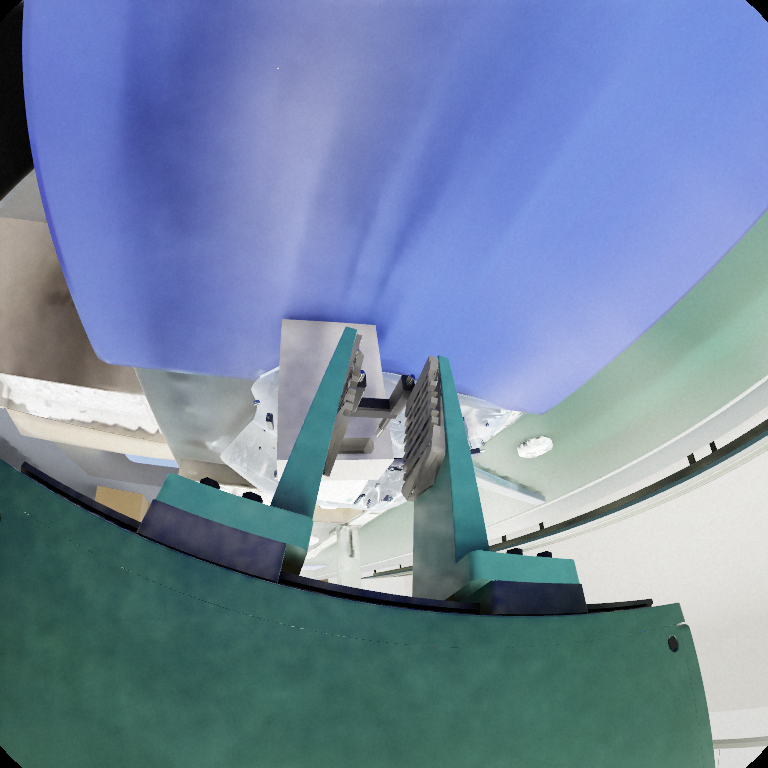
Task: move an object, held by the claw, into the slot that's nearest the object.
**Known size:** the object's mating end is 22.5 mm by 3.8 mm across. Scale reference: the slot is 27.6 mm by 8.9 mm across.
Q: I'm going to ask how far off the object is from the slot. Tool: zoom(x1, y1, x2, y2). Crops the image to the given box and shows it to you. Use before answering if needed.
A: zoom(290, 350, 420, 480)
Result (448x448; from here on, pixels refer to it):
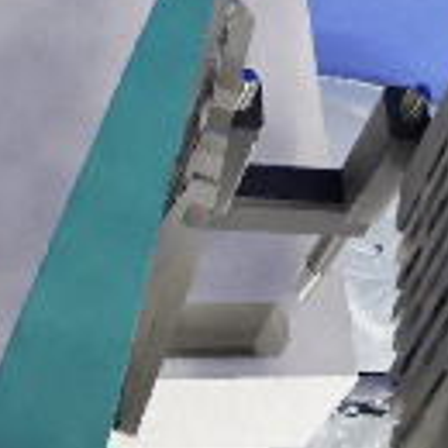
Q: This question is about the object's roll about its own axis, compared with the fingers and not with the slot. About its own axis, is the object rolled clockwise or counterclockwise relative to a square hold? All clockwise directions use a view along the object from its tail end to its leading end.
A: Counterclockwise
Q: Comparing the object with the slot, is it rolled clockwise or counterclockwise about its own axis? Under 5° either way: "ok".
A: ok
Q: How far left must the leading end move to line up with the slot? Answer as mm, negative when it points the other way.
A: +3
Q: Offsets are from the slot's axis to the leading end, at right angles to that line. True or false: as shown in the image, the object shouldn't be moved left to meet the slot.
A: False
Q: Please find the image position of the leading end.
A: (235, 289)
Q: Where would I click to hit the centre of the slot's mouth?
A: (197, 329)
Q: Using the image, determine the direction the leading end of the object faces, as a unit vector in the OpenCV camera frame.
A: [-0.27, 0.54, 0.80]
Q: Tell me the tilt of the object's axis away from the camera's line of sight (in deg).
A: 28.5
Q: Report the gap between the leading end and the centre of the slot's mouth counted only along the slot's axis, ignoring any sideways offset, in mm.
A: 16
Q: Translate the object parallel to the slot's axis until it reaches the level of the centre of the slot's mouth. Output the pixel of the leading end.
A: (214, 334)
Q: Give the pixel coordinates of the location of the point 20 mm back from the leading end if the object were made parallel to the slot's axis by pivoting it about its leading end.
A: (267, 221)
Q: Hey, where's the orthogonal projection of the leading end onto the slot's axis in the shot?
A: (217, 283)
